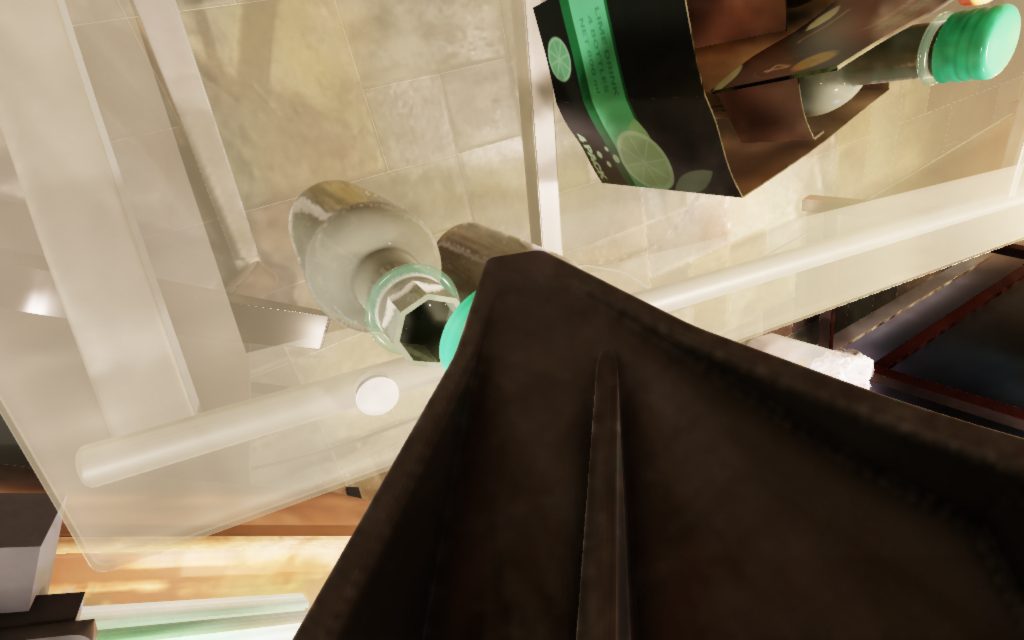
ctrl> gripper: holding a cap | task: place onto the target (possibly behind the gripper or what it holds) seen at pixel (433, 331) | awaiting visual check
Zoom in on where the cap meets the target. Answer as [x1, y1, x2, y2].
[350, 190, 620, 460]
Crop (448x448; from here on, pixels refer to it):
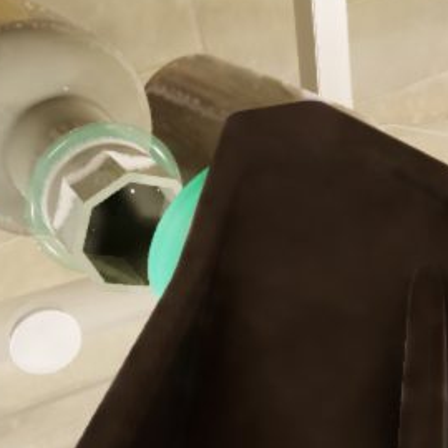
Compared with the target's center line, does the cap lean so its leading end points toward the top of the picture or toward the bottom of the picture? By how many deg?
up, 12°
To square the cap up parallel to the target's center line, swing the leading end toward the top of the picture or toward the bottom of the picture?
down
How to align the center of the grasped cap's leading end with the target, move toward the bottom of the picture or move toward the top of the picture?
down
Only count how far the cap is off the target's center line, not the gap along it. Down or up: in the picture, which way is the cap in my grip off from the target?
up
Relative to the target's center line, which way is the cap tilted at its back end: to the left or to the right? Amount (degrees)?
right, 10°
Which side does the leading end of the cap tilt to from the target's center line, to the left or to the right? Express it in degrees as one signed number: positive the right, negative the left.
-10
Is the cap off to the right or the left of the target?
It's off to the right.
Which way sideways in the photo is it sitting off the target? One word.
right
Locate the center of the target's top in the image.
[139, 235]
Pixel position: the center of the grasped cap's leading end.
[234, 237]
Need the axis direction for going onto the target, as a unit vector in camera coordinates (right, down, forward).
[-0.44, -0.32, 0.84]
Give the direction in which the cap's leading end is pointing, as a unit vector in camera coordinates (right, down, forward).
[-0.58, -0.48, 0.66]
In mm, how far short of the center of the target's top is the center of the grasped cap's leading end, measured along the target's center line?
20.7 mm
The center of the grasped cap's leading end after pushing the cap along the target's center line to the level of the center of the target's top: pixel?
[178, 190]
